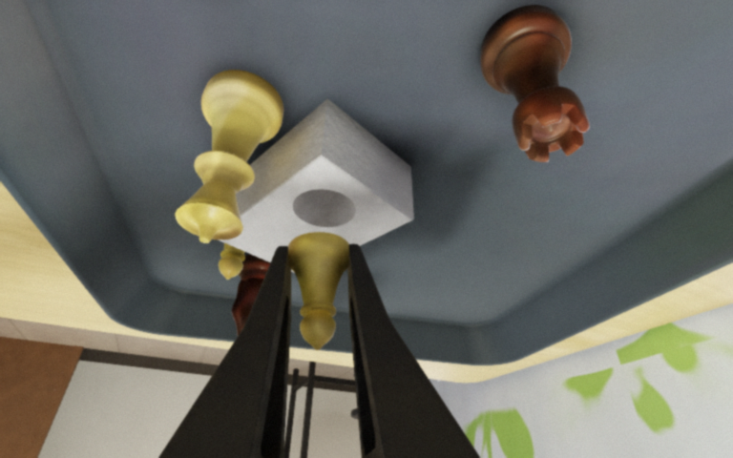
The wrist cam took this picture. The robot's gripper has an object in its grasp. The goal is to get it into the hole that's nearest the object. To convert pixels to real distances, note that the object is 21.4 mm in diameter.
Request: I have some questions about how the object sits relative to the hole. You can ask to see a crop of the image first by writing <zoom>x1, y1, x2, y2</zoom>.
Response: <zoom>170, 150, 460, 440</zoom>
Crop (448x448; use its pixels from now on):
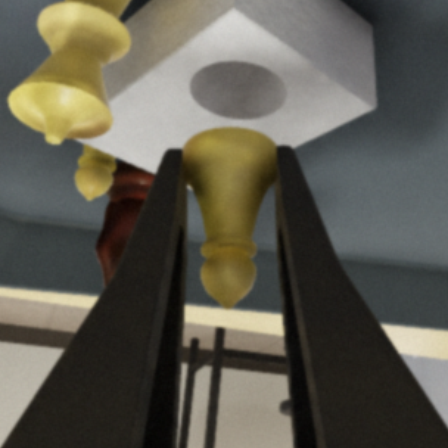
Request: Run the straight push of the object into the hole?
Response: No. Swing the object's rear end 4 deg to the left, pivoting on its leading end. Then push it straight in.
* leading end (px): (231, 152)
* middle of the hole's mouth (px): (238, 92)
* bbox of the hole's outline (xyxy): [189, 61, 287, 119]
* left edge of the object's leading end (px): (181, 150)
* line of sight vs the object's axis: 59 deg
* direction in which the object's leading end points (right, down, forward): [-0.05, -0.83, 0.56]
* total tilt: 4 deg
